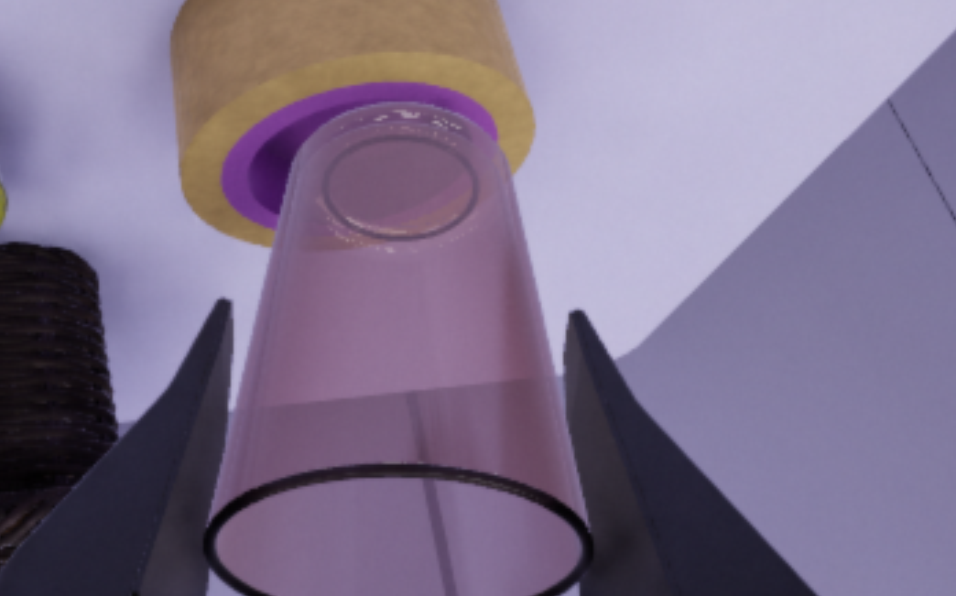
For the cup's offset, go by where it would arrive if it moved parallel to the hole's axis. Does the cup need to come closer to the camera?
No.
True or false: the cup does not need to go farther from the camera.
False
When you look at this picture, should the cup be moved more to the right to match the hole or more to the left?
left
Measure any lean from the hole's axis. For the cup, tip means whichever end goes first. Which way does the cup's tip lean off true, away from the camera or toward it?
Away
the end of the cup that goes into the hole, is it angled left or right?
right
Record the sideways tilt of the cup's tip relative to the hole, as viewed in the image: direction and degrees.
Right, 10°
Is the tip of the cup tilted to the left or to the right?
The tip is tilted to the right.
